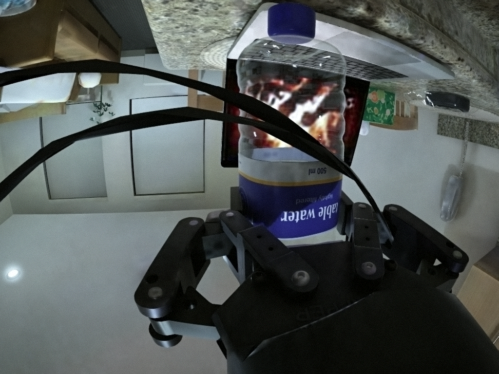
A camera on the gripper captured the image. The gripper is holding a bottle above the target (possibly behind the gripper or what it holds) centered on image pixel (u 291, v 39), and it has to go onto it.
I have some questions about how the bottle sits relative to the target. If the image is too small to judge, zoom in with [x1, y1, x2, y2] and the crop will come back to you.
[170, 0, 360, 190]
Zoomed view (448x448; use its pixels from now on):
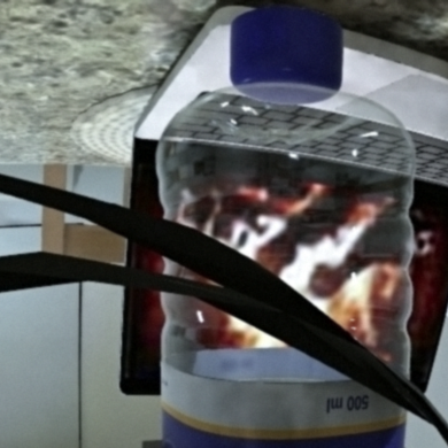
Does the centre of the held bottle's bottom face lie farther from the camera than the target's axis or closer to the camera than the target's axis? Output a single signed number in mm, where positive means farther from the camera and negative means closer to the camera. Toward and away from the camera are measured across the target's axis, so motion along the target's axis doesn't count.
-8.6
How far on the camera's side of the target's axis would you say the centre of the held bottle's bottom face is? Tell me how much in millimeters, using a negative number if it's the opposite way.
+8.6
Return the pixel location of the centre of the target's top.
[285, 93]
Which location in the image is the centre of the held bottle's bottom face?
[281, 111]
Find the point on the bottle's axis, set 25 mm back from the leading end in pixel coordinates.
[283, 203]
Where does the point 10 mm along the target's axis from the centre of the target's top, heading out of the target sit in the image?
[284, 126]
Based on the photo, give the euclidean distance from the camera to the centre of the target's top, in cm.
16.6 cm
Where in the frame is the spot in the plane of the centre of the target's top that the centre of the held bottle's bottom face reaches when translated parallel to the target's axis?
[282, 83]
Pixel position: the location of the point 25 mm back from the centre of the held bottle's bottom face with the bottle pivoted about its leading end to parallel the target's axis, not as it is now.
[277, 203]
